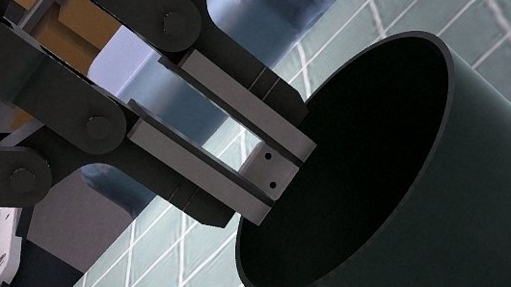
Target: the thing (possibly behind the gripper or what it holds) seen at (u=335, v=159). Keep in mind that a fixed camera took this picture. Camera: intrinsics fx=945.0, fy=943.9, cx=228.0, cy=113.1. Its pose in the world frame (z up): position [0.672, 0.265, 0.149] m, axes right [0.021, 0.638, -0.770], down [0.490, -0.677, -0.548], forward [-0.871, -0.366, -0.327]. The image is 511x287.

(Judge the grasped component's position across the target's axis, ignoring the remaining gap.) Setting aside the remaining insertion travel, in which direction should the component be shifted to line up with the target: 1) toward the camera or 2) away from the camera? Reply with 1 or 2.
1
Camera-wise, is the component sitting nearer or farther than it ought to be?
farther
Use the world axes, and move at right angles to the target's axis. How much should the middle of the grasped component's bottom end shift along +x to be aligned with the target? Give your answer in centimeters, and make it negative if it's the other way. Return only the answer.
-0.02
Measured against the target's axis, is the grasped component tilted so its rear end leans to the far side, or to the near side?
far side
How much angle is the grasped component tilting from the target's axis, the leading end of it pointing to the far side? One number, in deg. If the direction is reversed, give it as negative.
-17
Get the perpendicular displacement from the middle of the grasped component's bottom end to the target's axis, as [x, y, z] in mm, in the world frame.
[-0.2, 12.8, 0.0]
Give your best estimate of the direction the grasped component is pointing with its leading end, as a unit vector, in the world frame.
[0.28, 0.11, -0.96]
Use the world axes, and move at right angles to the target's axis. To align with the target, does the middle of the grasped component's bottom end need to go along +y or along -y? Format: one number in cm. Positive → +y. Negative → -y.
1.28
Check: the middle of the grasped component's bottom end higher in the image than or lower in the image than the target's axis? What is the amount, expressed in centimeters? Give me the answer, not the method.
lower, 1.19 cm
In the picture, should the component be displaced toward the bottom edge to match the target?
No
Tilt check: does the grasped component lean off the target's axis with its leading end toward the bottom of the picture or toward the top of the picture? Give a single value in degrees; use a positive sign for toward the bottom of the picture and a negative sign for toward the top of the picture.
0
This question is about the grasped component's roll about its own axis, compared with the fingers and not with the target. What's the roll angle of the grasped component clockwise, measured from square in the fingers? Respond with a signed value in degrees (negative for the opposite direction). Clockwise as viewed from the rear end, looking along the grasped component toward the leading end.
-4
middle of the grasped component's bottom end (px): (286, 183)
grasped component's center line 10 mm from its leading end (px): (253, 160)
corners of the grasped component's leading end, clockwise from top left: (296, 165), (303, 165), (276, 203), (270, 201)
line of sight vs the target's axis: 64°
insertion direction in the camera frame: [0.77, 0.55, 0.33]
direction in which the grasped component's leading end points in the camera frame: [0.81, 0.58, 0.03]
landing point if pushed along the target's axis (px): (300, 193)
